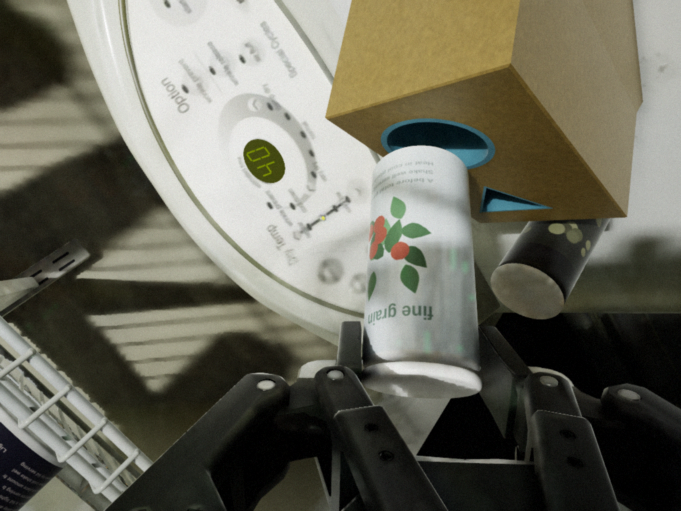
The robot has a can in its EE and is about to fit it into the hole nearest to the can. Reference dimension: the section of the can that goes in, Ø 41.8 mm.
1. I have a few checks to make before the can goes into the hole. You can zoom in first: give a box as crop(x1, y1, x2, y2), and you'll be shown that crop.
crop(190, 60, 570, 440)
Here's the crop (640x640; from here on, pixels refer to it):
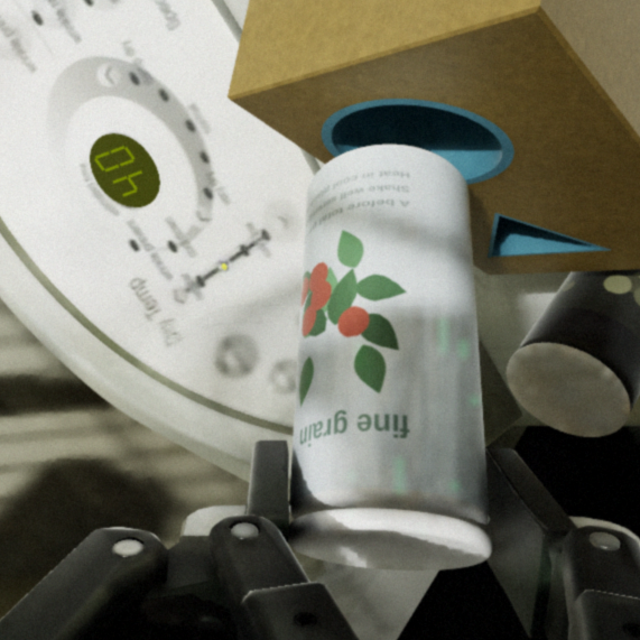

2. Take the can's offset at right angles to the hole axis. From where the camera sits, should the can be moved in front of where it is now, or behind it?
in front

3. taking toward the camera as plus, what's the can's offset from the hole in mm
-4.3 mm

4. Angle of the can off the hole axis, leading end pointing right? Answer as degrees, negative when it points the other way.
-8

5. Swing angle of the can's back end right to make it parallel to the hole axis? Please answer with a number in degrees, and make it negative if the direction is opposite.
-8
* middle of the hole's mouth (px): [414, 147]
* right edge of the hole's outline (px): [501, 159]

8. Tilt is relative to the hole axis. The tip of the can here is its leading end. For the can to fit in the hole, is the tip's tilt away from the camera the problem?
Yes

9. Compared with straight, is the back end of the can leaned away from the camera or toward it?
Toward the camera
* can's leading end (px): [386, 193]
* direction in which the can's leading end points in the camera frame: [0.09, -0.89, 0.45]
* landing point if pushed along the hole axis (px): [393, 152]

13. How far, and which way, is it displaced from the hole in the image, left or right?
5.1 mm left

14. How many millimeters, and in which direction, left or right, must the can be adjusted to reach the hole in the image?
5.1 mm, right
